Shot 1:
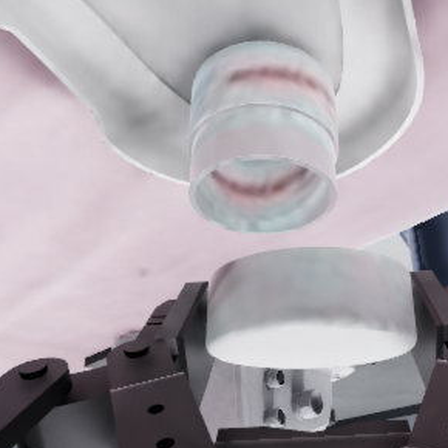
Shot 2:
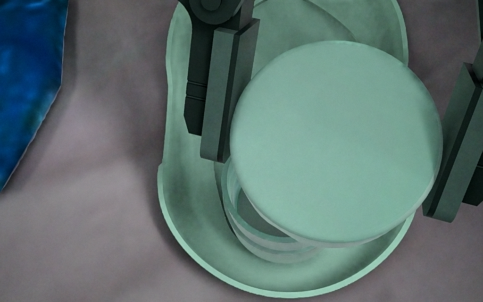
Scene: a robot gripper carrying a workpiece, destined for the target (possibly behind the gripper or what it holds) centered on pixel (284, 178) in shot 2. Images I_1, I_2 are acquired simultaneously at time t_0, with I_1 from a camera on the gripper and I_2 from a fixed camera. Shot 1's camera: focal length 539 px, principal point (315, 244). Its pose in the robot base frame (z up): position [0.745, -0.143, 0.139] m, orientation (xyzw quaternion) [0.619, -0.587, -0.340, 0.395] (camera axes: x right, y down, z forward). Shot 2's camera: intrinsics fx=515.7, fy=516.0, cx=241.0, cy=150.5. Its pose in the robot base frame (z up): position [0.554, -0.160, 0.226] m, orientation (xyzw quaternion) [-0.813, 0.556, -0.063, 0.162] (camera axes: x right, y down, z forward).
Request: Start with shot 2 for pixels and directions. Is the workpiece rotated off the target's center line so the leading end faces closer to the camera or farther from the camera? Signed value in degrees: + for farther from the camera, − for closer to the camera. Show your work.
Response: Leading end at (330, 153)
10 mm back along its center line: (332, 144)
If it were straight, that would be at (333, 141)
The difference has a component of 2.8 px closer to the camera
At about 3.36 px/mm, that's 2.8 / 3.36 = 0.8 mm
Its rear end leans asin(0.8 / 10) = 5° that way, so its leading end points farther from the camera
Answer: 5
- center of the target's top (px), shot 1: (263, 200)
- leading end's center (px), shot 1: (309, 283)
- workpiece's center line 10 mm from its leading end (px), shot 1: (310, 318)
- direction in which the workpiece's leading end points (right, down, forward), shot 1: [-0.03, -0.92, 0.38]
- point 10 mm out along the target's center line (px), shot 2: (284, 169)
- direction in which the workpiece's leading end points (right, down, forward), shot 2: [0.11, 0.26, 0.96]
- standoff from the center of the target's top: 29.5 mm
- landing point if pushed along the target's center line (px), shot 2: (323, 181)
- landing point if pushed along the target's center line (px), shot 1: (306, 194)

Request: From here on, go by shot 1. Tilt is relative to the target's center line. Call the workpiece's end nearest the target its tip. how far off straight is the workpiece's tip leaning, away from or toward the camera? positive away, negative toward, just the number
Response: -5°

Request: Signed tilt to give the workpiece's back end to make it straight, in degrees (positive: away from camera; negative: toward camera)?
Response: -5°

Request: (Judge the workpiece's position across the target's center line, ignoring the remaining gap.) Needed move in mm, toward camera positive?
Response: -3.3 mm
